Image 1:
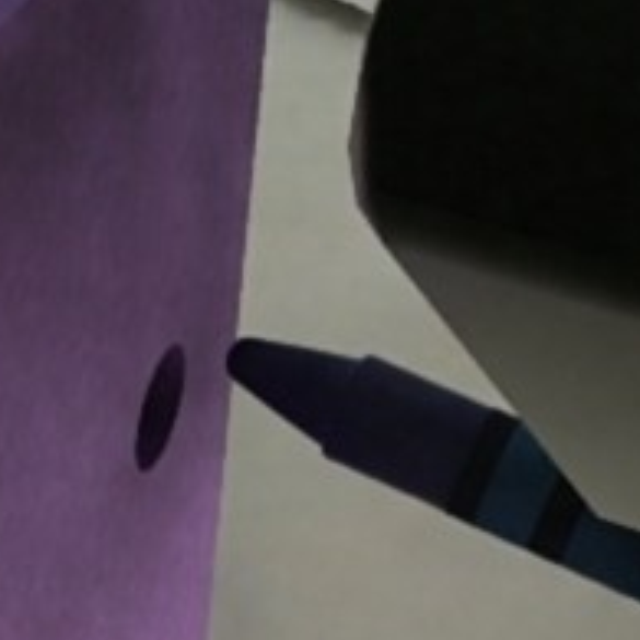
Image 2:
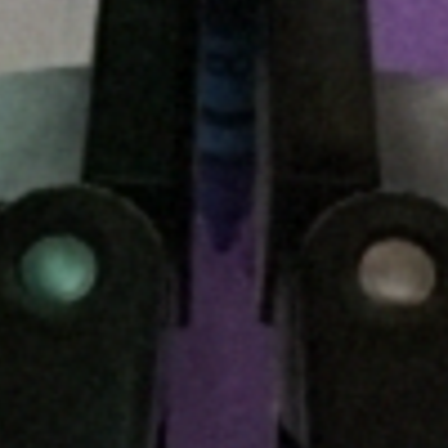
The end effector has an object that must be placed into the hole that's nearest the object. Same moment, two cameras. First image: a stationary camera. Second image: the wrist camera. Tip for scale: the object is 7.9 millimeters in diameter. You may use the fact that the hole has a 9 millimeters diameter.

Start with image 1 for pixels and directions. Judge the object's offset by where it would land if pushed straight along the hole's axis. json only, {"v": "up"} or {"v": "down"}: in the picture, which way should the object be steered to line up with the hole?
{"v": "down"}
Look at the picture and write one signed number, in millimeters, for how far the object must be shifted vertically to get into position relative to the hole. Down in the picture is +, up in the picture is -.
+5 mm
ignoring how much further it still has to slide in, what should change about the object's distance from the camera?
make it closer
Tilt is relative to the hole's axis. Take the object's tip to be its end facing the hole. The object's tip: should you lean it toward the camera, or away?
away
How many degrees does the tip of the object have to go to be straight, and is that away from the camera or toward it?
3°, away from the camera
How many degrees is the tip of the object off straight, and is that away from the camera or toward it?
3°, toward the camera
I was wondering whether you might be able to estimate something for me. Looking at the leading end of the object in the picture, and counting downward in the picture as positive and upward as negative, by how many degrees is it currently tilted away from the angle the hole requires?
-9°
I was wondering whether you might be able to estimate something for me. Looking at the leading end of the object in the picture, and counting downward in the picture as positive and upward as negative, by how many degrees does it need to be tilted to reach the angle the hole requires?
+9°
